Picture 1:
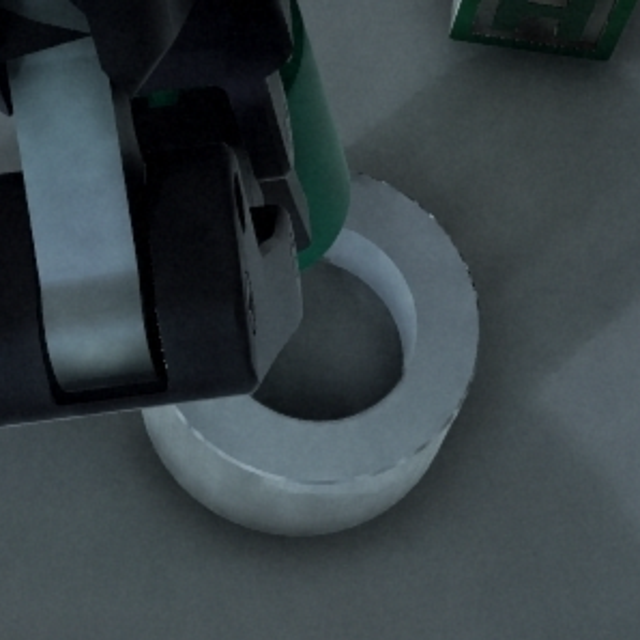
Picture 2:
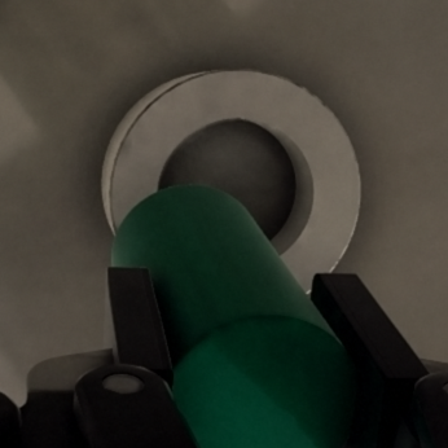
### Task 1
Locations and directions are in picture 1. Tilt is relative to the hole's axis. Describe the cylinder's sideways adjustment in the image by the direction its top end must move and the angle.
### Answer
Right, 12°
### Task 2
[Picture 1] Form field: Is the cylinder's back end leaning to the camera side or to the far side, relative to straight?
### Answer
The back end leans 6° to the camera side.
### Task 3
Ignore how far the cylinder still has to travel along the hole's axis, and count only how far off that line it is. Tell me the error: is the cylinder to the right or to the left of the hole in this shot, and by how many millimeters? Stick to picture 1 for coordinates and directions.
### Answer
To the left, 13 millimeters
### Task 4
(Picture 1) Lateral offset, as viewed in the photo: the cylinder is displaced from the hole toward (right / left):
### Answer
Left
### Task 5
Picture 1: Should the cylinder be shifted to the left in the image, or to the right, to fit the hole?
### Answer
It should be shifted to the right.
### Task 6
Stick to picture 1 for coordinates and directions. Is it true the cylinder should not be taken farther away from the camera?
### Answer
Yes
